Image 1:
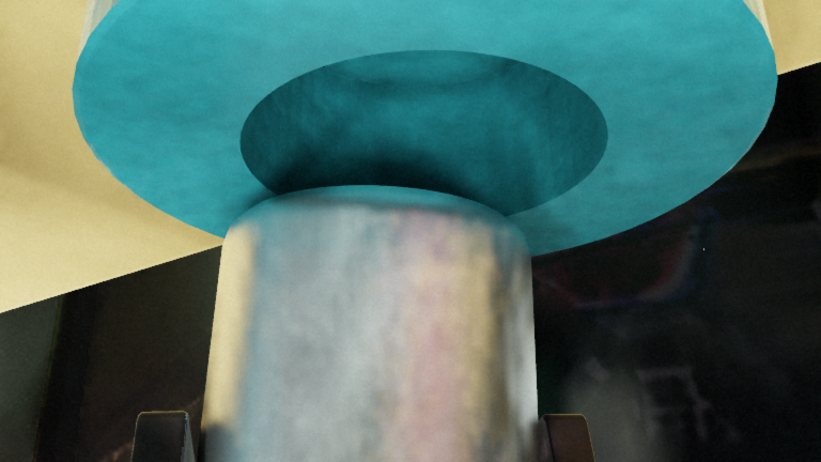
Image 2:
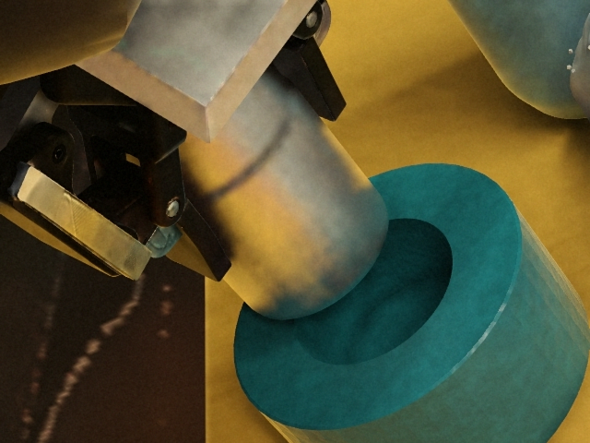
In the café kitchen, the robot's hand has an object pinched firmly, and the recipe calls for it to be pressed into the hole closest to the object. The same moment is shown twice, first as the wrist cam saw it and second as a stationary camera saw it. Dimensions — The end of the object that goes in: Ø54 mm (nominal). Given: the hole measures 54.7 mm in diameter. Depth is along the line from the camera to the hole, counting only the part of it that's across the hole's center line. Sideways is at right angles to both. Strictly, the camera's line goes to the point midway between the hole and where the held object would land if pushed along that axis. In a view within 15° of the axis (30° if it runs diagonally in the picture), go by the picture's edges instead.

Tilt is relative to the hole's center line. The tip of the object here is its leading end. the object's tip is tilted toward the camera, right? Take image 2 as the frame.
yes
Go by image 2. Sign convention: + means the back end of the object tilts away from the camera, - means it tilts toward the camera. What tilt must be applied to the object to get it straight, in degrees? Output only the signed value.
-5
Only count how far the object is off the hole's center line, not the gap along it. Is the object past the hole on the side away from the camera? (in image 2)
Yes
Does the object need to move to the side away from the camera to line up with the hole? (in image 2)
No
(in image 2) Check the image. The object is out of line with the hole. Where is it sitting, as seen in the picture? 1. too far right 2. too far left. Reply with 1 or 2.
2
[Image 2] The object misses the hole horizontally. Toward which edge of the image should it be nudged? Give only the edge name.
right
